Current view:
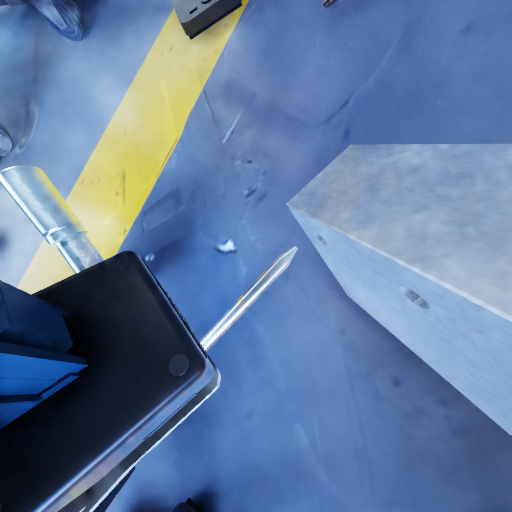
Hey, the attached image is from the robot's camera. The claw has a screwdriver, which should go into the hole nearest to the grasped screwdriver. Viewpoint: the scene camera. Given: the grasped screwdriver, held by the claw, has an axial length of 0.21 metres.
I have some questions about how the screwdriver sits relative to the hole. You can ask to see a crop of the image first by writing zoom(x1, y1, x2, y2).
zoom(250, 210, 350, 310)
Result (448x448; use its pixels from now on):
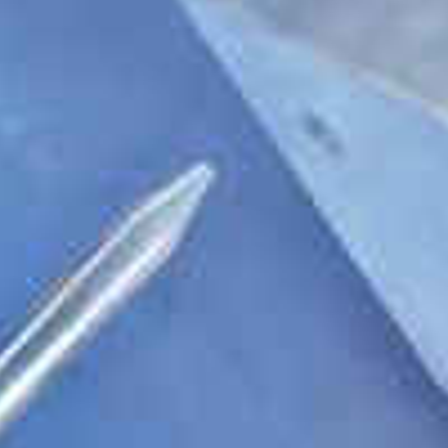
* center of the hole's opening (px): (313, 126)
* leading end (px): (208, 166)
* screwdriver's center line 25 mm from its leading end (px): (26, 355)
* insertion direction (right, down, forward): [0.74, -0.67, -0.06]
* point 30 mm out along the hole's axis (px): (46, 364)
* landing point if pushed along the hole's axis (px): (271, 109)
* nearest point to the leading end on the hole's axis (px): (243, 189)
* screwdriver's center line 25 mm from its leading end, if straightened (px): (8, 345)
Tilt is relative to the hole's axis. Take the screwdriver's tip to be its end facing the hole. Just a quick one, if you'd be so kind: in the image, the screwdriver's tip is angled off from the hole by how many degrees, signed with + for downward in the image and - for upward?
-4.1°
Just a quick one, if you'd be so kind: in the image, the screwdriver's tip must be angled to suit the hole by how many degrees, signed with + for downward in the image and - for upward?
+4.1°
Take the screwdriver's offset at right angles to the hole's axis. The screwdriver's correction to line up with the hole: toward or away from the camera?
Toward
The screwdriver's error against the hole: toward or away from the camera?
Away
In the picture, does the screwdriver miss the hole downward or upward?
It misses upward in the picture.
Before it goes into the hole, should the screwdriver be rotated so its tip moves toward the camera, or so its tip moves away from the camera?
It should be rotated so its tip moves away from the camera.
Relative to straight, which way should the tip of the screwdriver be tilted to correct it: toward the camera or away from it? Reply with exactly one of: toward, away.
away
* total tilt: 7.3°
